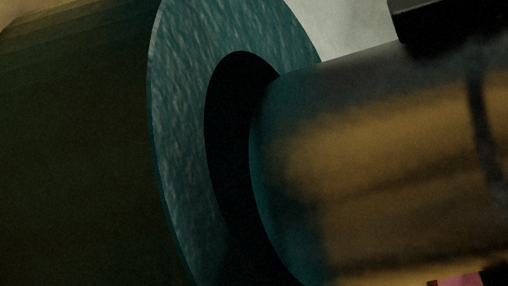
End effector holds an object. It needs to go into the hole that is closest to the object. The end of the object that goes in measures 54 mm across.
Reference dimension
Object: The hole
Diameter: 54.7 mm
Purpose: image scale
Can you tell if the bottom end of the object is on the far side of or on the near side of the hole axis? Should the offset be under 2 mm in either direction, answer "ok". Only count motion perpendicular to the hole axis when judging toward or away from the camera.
far side
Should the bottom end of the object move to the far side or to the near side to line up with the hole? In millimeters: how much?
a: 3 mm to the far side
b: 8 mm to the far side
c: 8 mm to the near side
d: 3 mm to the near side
c
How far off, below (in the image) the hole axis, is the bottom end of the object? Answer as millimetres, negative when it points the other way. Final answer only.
7
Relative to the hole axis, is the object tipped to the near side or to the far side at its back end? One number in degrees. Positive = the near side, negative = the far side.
-0.4
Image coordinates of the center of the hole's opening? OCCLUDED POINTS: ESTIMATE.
(266, 166)
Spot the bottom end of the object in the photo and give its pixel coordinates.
(297, 189)
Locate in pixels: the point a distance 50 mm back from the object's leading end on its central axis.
(497, 139)
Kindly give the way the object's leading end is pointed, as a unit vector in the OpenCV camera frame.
[-0.83, 0.25, 0.49]
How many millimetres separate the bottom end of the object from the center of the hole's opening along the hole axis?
2 mm
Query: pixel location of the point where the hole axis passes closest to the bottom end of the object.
(274, 164)
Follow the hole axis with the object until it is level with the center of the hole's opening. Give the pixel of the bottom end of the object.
(288, 191)
